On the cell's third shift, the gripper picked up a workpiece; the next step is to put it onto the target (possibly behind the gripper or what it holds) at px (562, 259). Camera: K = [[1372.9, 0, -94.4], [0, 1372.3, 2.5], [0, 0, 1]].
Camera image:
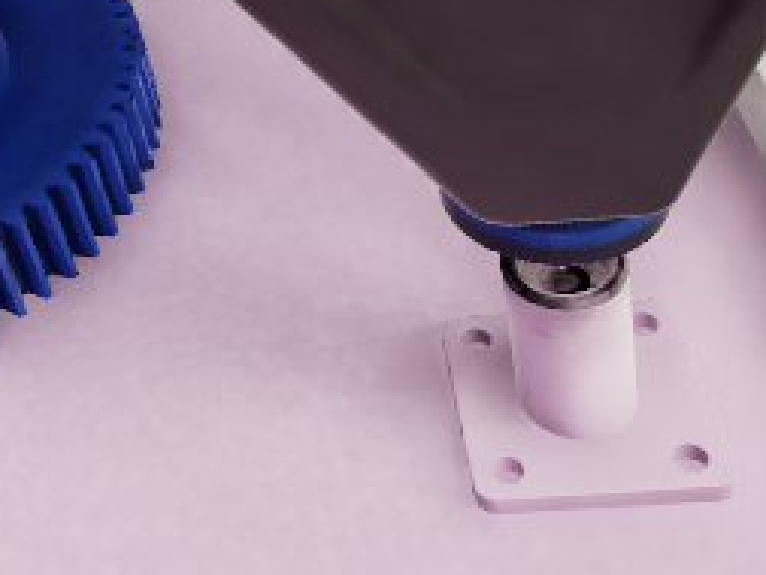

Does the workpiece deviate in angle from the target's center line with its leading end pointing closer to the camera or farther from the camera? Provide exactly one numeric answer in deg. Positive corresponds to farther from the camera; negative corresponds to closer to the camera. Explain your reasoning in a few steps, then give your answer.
If it were straight, the workpiece would be seen about 45° from end-on
It's seen about 45° from end-on
Its top leans 45 - 45 = 0°
Answer: 0
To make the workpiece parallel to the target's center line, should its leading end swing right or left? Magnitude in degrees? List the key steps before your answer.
Leading end at (551, 192)
10 mm back along its center line: (549, 81)
If it were straight, that would be at (540, 81)
The difference has a component of 8.9 px right
At about 17.06 px/mm, that's 8.9 / 17.06 = 0.5 mm
Its top leans asin(0.5 / 10) = 3° that way, so its leading end points left
Answer: 3° right
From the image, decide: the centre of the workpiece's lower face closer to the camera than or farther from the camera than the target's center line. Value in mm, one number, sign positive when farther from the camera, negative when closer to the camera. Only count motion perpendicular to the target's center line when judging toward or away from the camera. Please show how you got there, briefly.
Leading end at (551, 192), target at (562, 259)
Gap along the axis ≈ 7.0 mm
Pushed straight on, it lands at (559, 263)
Its miss has a component of 3.7 px closer to the camera
Scale that way ≈ 10.54 px/mm
Offset = 3.7 / 10.54 = 0.4 mm
Answer: -0.4
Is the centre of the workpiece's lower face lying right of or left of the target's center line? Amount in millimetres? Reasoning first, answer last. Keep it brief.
Leading end at (551, 192), target at (562, 259)
Gap along the axis ≈ 7.0 mm
Pushed straight on, it lands at (559, 263)
Its miss has a component of 3.9 px left
Scale that way ≈ 15.51 px/mm
Offset = 3.9 / 15.51 = 0.3 mm
Answer: 0.3 mm left
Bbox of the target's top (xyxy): [498, 216, 629, 305]
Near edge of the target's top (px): (567, 305)
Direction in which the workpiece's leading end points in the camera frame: [0.28, 0.79, 0.55]
